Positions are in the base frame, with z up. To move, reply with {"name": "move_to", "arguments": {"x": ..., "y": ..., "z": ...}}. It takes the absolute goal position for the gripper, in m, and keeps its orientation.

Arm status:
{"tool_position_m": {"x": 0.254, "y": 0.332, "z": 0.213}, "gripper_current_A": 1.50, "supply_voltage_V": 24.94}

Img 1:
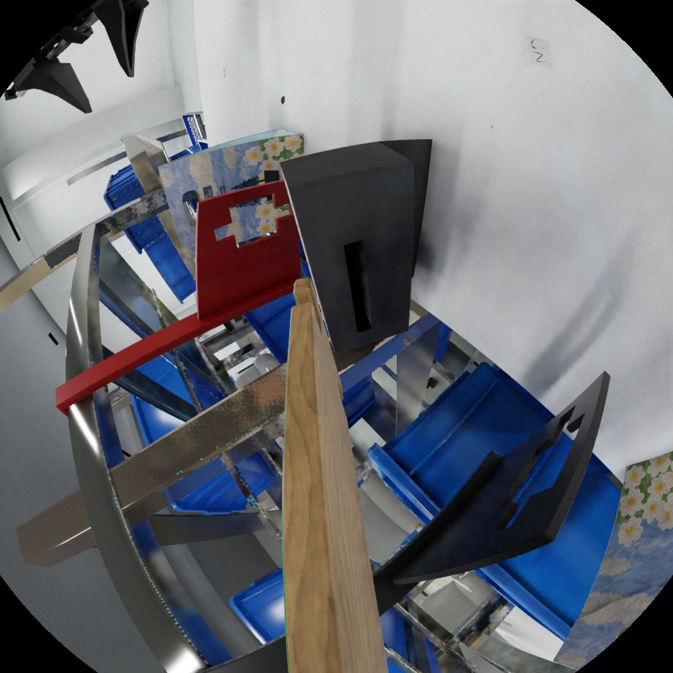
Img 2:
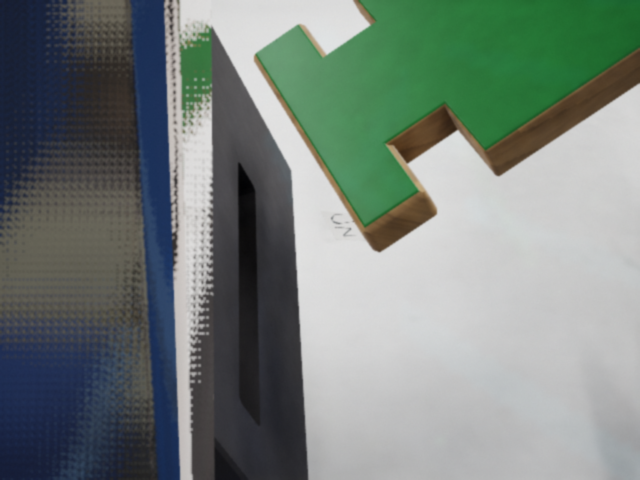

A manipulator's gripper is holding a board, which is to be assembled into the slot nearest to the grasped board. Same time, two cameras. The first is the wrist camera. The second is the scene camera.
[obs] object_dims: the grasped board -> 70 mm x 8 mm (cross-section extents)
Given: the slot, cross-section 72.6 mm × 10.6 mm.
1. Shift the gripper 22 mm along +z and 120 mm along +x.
{"name": "move_to", "arguments": {"x": 0.374, "y": 0.332, "z": 0.235}}

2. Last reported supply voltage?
24.94 V
